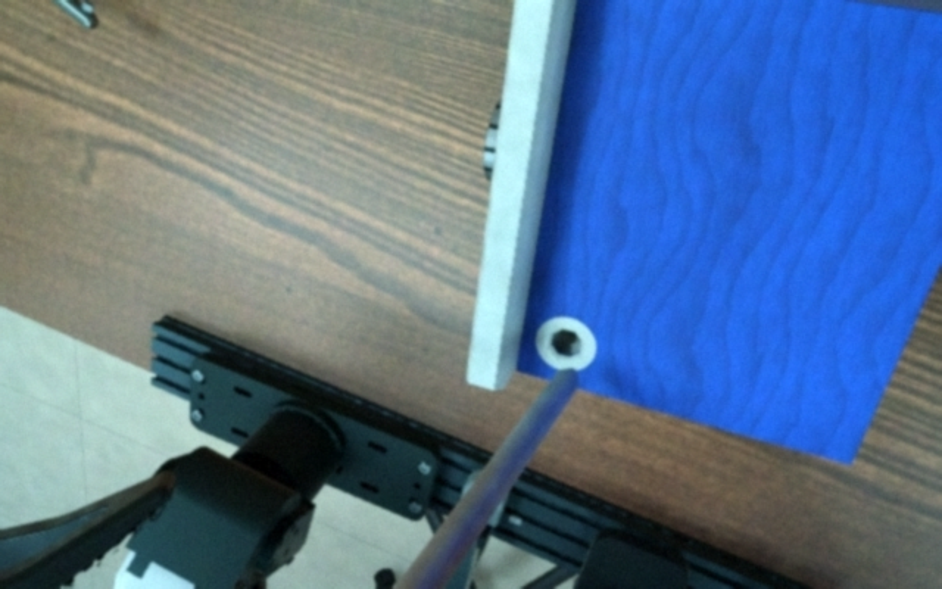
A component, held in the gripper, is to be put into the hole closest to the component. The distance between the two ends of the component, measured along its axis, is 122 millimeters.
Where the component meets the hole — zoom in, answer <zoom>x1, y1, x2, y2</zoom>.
<zoom>500, 310, 650, 460</zoom>
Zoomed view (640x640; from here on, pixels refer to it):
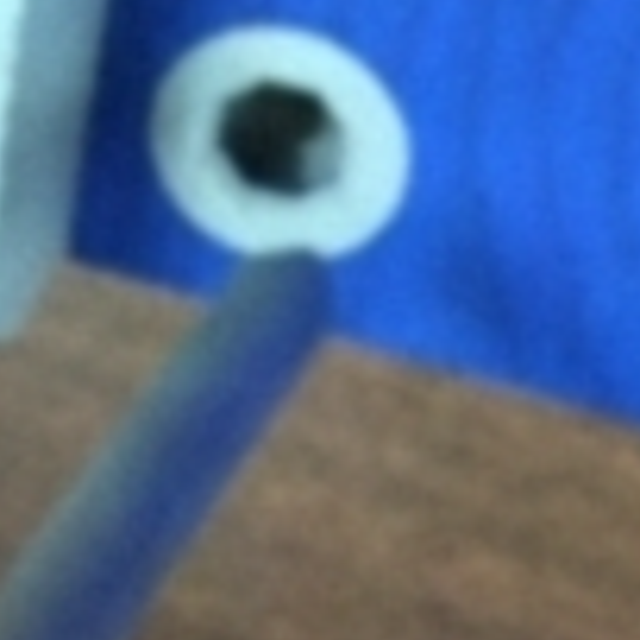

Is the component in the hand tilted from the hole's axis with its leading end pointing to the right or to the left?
right

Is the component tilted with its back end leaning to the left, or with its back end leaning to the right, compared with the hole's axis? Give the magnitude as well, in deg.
7° left

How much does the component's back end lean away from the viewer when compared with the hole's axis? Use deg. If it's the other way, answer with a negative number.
-2

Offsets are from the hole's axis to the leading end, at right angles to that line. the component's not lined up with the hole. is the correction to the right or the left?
to the left

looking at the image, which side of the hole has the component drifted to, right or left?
right
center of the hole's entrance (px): (277, 146)
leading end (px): (307, 267)
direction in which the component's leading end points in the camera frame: [0.42, -0.33, 0.85]
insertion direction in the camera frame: [0.32, -0.41, 0.85]
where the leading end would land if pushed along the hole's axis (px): (342, 181)
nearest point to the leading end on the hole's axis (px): (239, 229)
